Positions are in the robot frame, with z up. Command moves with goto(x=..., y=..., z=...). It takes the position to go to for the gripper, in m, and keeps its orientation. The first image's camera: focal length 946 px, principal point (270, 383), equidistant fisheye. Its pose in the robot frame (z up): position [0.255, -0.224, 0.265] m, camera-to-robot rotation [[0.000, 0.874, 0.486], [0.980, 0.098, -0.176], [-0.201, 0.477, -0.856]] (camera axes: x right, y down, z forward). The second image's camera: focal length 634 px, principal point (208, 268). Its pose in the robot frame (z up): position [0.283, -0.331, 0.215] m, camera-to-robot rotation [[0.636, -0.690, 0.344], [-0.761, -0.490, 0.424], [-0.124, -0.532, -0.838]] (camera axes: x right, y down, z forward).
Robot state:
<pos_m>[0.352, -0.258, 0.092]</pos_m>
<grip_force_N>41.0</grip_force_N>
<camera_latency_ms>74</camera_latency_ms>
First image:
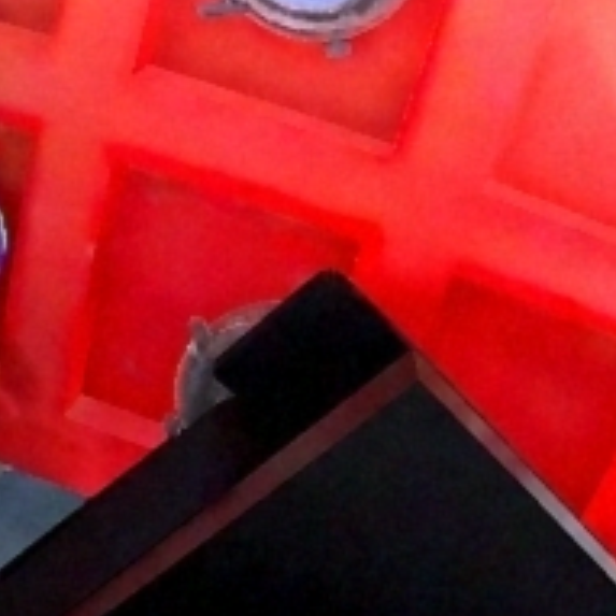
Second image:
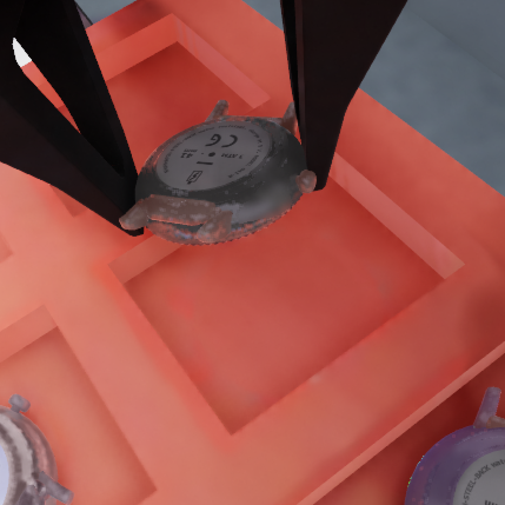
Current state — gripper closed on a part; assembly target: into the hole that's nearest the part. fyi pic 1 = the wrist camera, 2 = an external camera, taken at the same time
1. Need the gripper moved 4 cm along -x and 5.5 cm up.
goto(x=0.312, y=-0.258, z=0.147)

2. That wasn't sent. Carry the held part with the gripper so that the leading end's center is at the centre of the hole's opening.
goto(x=0.348, y=-0.278, z=0.082)
